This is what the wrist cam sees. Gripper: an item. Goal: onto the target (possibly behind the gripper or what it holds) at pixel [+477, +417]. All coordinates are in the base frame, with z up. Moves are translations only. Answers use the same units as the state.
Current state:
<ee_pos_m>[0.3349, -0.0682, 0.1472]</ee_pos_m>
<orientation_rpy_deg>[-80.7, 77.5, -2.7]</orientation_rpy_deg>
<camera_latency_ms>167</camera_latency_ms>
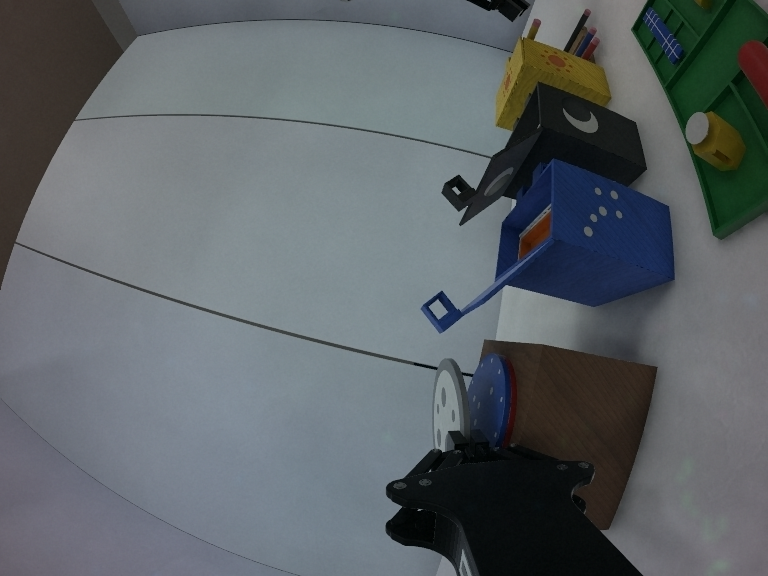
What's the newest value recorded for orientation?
[-80.7, 77.5, -2.7]

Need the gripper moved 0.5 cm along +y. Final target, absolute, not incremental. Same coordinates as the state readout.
[0.3349, -0.0632, 0.1472]
